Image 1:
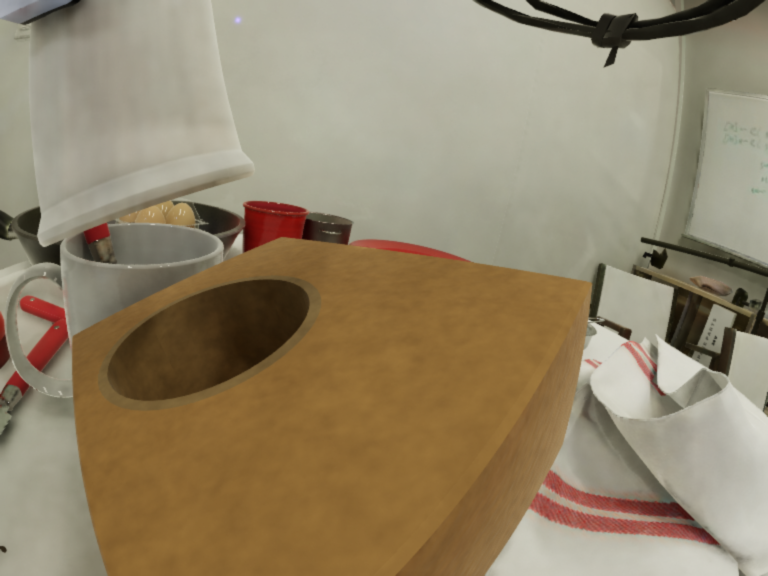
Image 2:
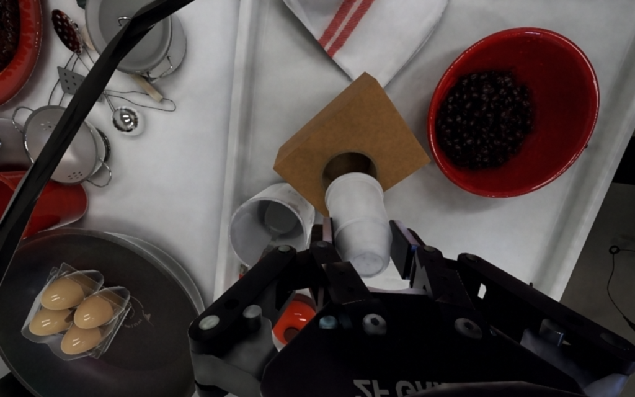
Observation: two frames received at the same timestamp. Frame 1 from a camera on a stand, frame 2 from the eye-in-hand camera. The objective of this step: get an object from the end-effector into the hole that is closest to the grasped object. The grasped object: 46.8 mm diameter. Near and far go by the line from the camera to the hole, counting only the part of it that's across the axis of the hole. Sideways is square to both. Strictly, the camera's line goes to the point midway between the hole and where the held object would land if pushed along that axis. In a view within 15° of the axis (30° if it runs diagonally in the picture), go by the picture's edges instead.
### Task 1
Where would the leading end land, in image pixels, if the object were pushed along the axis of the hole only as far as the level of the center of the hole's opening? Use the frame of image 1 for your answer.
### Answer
(190, 330)

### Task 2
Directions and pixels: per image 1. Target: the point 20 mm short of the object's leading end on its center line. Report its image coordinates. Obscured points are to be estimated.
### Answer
(128, 111)

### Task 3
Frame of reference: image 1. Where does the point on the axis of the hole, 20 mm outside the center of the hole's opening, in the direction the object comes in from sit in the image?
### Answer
(172, 241)

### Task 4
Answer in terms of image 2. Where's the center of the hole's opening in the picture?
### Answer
(349, 177)

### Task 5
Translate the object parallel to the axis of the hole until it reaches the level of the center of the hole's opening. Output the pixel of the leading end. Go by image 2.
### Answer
(349, 180)

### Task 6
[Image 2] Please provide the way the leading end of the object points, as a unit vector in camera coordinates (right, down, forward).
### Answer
[0.02, -0.54, 0.84]

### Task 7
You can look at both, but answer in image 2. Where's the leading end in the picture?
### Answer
(353, 197)

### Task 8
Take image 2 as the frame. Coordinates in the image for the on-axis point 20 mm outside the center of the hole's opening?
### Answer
(352, 189)

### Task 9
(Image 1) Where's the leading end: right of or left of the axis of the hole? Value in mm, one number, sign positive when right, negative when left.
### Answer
-3

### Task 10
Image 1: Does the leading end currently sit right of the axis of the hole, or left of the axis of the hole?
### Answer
Left

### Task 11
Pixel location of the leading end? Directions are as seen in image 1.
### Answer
(147, 206)

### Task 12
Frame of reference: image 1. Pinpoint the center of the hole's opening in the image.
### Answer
(203, 327)

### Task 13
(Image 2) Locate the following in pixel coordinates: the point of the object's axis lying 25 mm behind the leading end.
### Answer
(357, 216)

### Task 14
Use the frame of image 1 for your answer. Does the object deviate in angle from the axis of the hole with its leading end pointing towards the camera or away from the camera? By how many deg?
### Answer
1° towards

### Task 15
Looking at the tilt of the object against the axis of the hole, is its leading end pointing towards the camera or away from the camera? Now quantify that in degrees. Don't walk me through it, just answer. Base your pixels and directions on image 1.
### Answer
1° towards

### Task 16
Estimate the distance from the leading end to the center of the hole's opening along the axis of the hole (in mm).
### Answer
28

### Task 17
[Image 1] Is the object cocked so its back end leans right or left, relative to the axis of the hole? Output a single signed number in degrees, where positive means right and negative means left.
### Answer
1

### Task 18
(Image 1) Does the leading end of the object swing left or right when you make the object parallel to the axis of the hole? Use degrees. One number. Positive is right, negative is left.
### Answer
1

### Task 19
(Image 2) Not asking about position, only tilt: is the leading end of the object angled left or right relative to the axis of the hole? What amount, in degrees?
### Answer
1° right

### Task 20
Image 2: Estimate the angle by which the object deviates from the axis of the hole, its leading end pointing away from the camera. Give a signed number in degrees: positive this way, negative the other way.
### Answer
1
